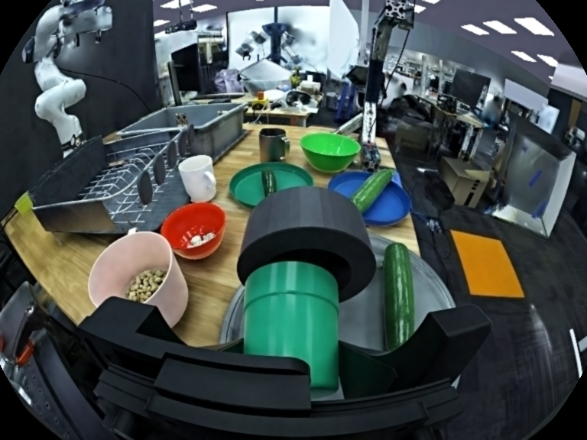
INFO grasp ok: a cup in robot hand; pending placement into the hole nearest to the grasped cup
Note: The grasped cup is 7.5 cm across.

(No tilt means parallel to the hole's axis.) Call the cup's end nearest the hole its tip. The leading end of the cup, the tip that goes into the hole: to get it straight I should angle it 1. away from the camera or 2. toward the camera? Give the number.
2

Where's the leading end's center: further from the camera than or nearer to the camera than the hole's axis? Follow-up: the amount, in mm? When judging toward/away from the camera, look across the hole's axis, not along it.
1 mm further

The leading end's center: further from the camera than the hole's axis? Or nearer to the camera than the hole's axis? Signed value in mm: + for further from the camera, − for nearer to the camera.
1

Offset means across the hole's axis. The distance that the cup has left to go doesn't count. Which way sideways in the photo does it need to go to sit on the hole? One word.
right

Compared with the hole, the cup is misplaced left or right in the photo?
Left
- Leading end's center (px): [291, 291]
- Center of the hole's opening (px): [306, 278]
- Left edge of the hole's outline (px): [261, 278]
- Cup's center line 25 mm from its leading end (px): [291, 318]
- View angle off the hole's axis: 56 degrees
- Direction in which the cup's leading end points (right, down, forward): [0.00, -0.60, 0.80]
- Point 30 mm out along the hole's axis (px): [307, 310]
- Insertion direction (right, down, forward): [0.02, -0.66, 0.75]
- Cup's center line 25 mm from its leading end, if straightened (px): [290, 319]
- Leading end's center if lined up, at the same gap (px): [307, 290]
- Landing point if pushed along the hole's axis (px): [291, 279]
